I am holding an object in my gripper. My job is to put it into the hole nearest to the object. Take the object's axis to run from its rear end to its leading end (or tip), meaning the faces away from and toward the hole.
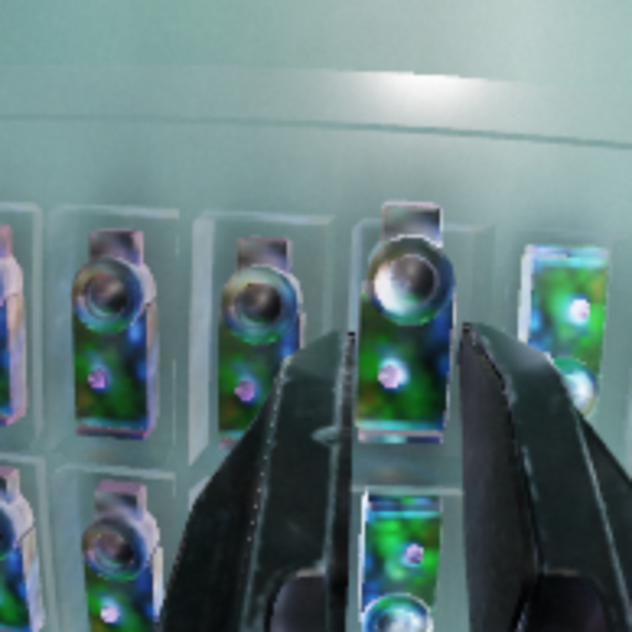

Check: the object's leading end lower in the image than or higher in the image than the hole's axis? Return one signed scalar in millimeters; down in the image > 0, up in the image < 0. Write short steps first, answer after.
Leading end at (404, 315), hole at (416, 355)
Gap along the axis ≈ 4.7 mm
Pushed straight in, it lands at (402, 311)
Its miss has a component of 44.0 px up in the image
Scale that way ≈ 6.53 px/mm
Offset = 44.0 / 6.53 = 6.7 mm
Final answer: -6.7

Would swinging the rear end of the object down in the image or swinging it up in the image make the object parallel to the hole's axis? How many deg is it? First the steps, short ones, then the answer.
Leading end at (404, 315)
10 mm back along its center line: (408, 332)
If it were straight, that would be at (410, 327)
The difference has a component of 6.0 px down in the image
At about 7.53 px/mm, that's 6.0 / 7.53 = 0.8 mm
Its rear end leans asin(0.8 / 10) = 5° that way, so its leading end points up in the image
Final answer: Up, 5 degrees

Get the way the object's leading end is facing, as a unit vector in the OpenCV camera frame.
[0.02, -0.15, 0.99]

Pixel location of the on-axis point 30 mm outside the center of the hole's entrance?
(441, 407)

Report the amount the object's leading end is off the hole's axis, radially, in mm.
7.1 mm
